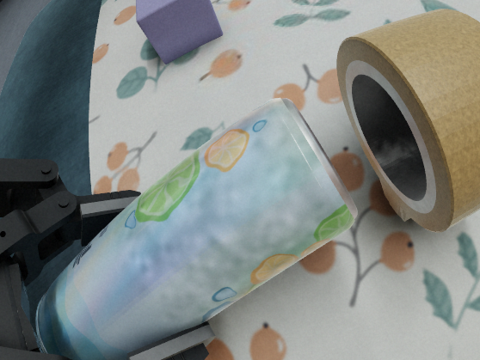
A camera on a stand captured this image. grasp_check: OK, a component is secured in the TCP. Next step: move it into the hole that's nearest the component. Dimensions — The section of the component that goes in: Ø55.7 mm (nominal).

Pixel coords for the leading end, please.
(323,155)

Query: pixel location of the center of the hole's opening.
(385,139)

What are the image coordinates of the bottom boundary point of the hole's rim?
(415,200)

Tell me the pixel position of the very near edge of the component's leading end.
(326,152)

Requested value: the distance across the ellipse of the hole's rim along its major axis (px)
140 px

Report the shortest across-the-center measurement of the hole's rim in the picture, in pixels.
45 px

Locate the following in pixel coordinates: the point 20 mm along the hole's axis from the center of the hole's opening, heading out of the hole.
(342,161)

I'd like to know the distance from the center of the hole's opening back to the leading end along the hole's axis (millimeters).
26.3 mm

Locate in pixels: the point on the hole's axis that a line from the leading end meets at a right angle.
(328,168)

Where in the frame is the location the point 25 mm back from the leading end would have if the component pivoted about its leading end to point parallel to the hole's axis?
(263,188)

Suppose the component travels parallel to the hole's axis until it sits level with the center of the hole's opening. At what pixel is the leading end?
(385,125)

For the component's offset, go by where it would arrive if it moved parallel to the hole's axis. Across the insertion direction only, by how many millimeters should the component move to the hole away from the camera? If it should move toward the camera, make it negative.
+7.5 mm

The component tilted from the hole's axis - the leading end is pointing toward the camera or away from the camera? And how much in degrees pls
toward, 5°

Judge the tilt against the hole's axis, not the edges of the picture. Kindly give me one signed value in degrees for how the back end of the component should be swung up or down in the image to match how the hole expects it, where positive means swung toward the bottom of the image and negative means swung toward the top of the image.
-4°
